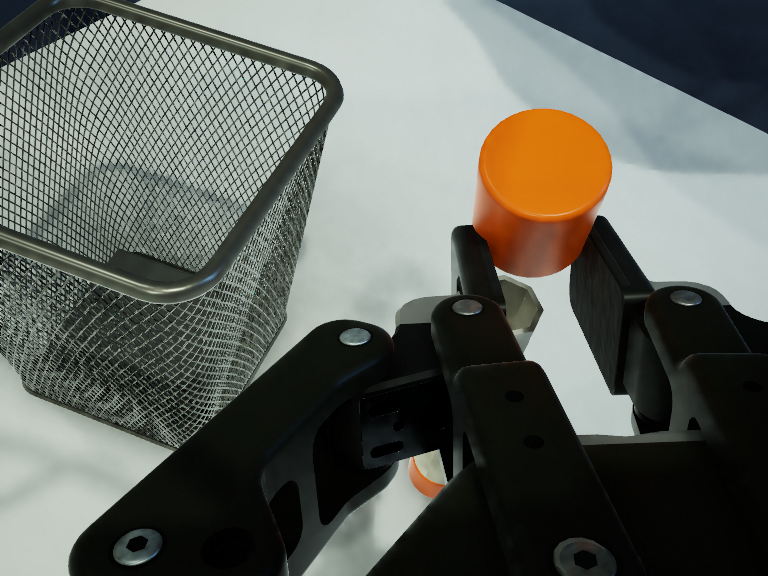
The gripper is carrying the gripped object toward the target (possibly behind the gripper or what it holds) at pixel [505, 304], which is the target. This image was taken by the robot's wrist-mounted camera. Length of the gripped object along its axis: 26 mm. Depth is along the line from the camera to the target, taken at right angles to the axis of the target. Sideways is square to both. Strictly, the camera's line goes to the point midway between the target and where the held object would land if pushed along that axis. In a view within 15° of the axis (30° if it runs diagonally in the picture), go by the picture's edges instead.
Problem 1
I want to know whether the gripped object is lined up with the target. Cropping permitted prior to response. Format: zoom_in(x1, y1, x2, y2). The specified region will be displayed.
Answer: zoom_in(320, 110, 660, 450)
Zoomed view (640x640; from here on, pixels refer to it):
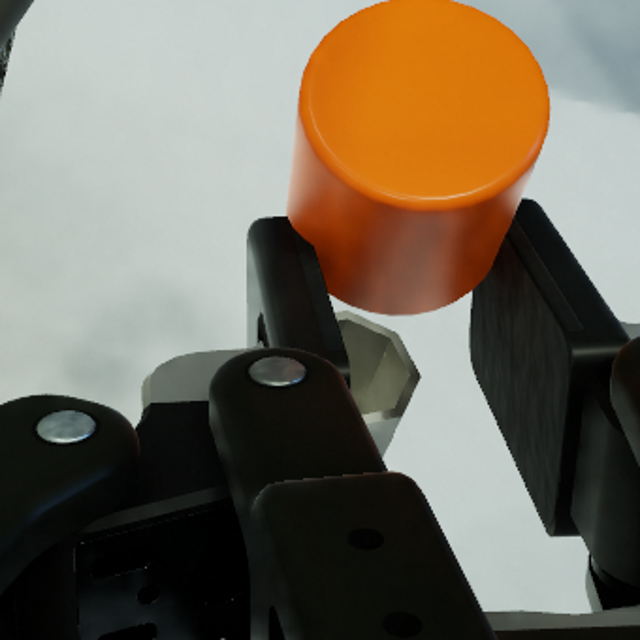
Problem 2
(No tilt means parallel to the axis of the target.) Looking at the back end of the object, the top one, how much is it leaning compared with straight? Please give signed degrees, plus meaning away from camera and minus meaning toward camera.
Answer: -18°
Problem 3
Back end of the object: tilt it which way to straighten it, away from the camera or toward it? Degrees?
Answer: Away from the camera, 18°
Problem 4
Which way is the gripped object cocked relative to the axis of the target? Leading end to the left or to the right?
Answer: Right
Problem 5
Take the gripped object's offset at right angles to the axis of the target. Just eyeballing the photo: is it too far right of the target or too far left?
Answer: It's too far left.
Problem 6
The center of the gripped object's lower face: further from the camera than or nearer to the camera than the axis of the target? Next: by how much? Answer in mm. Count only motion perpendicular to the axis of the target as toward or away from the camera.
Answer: Nearer, 3 mm
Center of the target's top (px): (349, 366)
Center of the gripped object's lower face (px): (393, 221)
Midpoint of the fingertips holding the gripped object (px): (387, 278)
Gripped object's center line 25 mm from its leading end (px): (423, 103)
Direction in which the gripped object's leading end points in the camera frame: [0.05, 0.39, 0.92]
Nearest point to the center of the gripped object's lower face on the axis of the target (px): (411, 206)
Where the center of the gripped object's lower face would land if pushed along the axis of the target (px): (332, 381)
